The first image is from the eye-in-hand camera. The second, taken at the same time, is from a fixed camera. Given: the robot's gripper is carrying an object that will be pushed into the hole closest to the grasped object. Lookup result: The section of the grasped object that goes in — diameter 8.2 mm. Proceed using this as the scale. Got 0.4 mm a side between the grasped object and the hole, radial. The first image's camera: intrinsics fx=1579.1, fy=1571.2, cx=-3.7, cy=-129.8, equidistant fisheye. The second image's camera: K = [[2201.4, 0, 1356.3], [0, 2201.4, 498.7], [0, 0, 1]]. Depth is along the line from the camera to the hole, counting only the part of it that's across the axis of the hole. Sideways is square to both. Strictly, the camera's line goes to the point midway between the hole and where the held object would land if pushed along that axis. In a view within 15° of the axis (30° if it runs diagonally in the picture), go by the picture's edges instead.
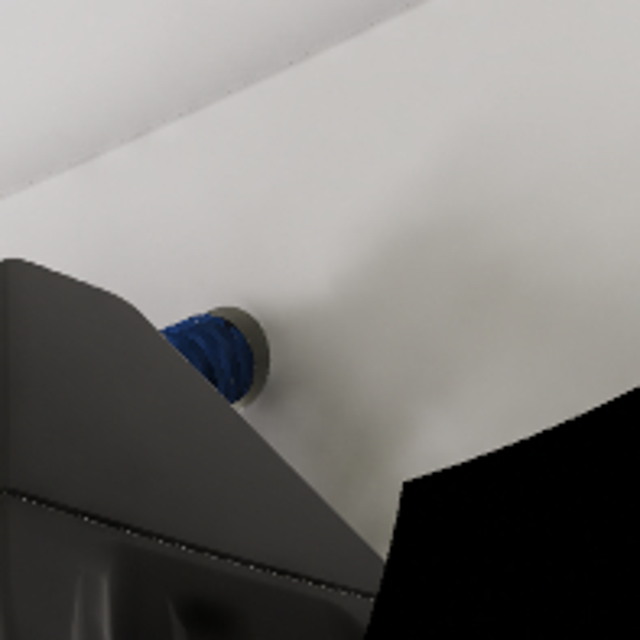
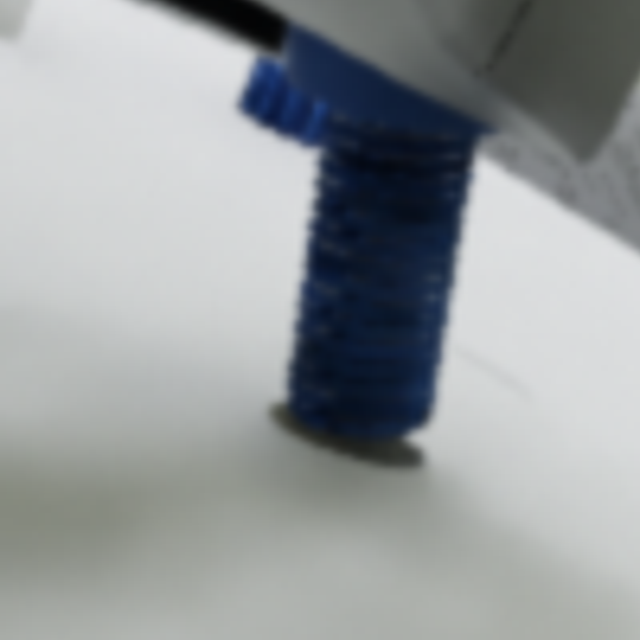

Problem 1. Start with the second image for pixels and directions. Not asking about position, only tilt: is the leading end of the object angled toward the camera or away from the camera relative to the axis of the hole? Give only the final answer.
away
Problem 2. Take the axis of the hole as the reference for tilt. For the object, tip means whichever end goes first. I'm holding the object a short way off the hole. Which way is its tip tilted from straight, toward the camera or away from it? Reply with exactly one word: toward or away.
away
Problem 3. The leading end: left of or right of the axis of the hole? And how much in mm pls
0 mm
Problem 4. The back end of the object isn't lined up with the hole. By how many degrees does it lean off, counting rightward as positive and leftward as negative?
-11°
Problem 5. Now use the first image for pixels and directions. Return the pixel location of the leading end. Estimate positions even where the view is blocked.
[211, 360]
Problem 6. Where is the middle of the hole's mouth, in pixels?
[224, 359]
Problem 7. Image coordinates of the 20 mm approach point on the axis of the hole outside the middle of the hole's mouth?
[63, 357]
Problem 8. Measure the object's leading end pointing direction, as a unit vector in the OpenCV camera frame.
[0.60, 0.02, 0.80]
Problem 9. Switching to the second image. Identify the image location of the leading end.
[359, 407]
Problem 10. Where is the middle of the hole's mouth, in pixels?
[350, 433]
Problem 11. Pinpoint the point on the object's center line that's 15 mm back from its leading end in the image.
[394, 175]
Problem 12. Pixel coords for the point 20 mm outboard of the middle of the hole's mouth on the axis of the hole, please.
[471, 126]
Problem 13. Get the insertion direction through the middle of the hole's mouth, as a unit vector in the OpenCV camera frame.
[-0.42, 0.90, 0.13]
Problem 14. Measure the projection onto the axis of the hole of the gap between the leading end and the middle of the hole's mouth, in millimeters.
2 mm
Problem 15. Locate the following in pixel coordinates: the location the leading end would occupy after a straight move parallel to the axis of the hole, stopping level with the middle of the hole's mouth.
[349, 433]
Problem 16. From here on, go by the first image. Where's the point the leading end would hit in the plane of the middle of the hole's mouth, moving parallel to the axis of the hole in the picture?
[223, 360]
